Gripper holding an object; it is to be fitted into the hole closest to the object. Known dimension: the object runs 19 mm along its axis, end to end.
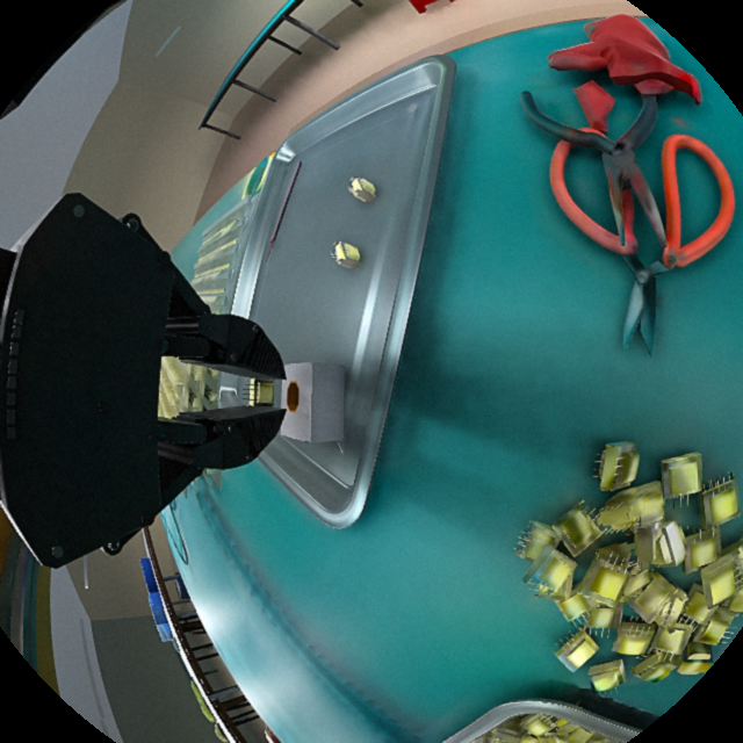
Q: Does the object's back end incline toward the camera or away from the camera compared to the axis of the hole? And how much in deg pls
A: Toward, 1°
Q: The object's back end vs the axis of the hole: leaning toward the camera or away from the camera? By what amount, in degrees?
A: Toward, 1°
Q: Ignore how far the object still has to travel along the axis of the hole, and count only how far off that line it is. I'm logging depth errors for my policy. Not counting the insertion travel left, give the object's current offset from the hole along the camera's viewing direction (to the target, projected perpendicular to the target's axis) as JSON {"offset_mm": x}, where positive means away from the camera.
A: {"offset_mm": -7}
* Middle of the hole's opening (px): (292, 396)
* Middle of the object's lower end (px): (271, 393)
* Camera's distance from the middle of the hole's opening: 21.8 cm
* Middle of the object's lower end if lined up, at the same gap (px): (267, 395)
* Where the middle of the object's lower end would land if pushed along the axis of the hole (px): (298, 394)
